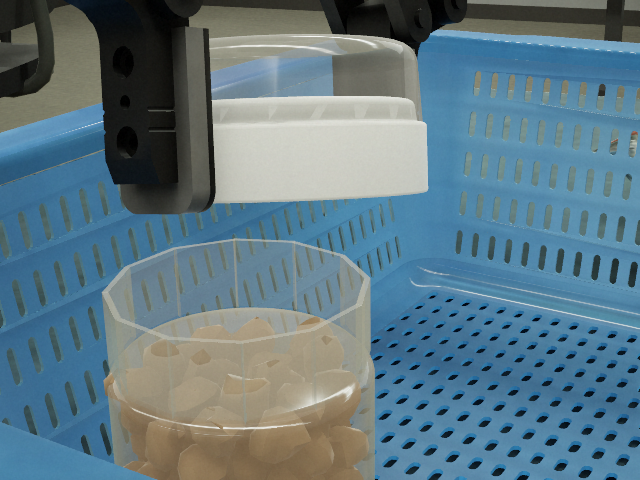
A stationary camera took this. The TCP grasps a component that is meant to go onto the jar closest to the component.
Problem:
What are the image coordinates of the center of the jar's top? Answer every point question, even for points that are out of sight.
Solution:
[237, 284]
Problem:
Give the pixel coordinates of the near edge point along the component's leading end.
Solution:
[287, 201]
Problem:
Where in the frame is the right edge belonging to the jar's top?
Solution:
[370, 279]
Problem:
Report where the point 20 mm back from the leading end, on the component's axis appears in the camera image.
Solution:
[280, 110]
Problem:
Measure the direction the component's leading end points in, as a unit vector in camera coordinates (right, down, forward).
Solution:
[0.03, 1.00, 0.08]
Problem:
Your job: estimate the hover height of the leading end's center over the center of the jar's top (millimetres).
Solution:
17.3
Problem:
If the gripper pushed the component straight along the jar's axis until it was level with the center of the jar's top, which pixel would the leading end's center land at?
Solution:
[285, 263]
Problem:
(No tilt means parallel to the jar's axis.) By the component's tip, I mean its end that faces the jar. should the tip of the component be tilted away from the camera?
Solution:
yes
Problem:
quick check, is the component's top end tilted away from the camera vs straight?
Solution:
yes
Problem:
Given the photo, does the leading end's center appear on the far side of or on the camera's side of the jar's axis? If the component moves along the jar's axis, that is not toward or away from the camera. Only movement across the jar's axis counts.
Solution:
Far side
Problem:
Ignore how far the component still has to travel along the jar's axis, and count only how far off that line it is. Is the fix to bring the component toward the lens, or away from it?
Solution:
Toward the lens, 12.4 mm.
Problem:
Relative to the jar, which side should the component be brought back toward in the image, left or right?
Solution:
Left
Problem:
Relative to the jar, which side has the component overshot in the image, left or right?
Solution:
Right
